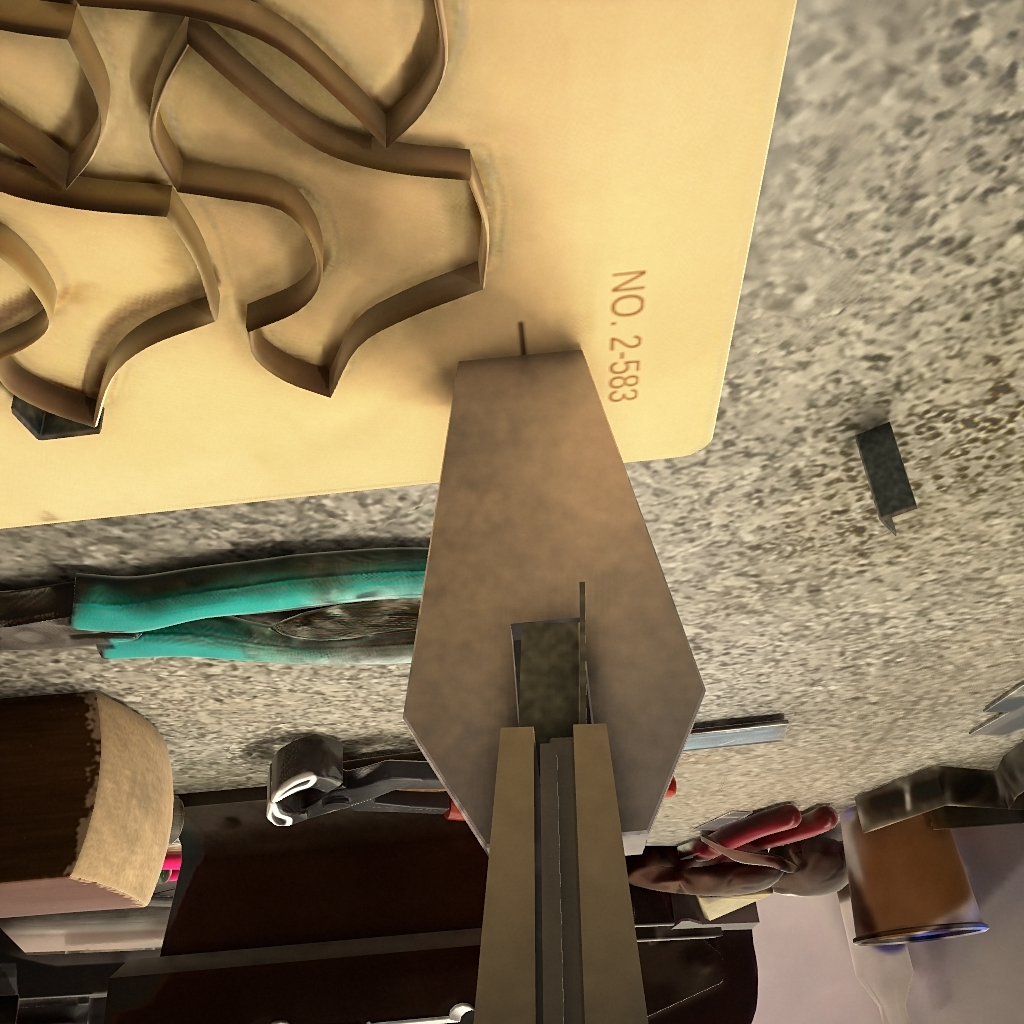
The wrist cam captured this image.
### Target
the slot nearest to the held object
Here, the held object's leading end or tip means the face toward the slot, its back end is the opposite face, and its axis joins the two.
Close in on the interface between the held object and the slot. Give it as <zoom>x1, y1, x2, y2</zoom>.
<zoom>310, 490, 690, 870</zoom>
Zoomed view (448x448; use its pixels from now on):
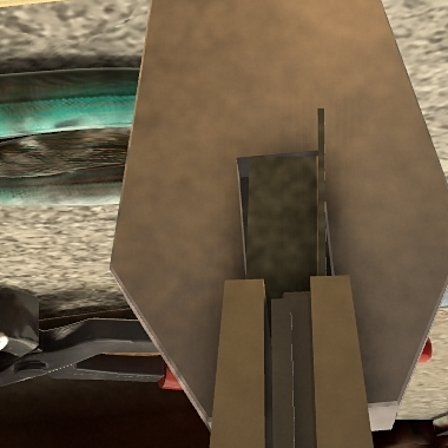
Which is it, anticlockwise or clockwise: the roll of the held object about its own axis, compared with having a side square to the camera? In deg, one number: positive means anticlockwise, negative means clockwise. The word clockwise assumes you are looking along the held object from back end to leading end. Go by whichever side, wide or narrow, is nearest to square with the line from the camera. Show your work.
Across its leading end, its midline runs from [247, 249] to [325, 250]
Square to the camera, that would run from [247, 252] to [325, 247]
So it's rolled about 5° clockwise
=> -5
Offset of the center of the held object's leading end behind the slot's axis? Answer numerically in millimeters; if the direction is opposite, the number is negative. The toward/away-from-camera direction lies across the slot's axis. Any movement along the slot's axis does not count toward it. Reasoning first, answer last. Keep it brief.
Leading end at [286, 249], slot at [287, 251]
Gap along the axis ≈ 7.5 mm
Pushed straight in, it lands at [287, 268]
Its miss has a component of 17.5 px toward the viewer
Scale that way ≈ 7.77 px/mm
Offset = 17.5 / 7.77 = 2.3 mm
=> -2.3
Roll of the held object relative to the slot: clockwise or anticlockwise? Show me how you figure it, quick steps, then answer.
Across its leading end, its midline runs from [247, 249] to [325, 250]
Matched to the slot, that would run from [247, 253] to [325, 246]
So it's rolled about 6° clockwise
=> Clockwise
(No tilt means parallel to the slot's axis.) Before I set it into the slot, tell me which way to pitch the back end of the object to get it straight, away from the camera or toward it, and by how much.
Toward the camera by 8°
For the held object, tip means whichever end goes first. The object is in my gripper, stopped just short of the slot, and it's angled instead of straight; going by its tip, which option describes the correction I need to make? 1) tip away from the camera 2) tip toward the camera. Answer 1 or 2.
1
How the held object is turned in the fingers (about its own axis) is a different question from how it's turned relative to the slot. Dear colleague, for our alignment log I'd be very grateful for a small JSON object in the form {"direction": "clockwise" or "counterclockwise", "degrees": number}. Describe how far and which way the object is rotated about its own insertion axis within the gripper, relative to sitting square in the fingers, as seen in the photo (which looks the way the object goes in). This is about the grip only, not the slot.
{"direction": "clockwise", "degrees": 2}
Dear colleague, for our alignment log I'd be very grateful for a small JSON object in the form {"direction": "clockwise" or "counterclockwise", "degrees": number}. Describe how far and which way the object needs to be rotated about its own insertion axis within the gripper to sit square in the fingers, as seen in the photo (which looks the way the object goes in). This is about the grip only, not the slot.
{"direction": "counterclockwise", "degrees": 2}
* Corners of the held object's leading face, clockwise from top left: [250, 159], [324, 159], [326, 351], [243, 350]
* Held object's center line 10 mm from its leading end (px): [283, 210]
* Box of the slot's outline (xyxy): [236, 149, 343, 361]
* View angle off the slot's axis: 18°
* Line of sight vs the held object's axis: 26°
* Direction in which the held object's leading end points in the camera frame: [0.07, 0.60, 0.80]
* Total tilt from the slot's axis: 8°
